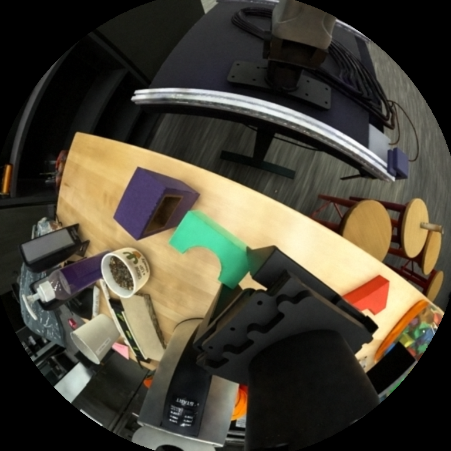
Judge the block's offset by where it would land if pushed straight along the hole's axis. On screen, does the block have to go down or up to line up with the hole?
Down
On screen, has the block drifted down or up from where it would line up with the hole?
Up
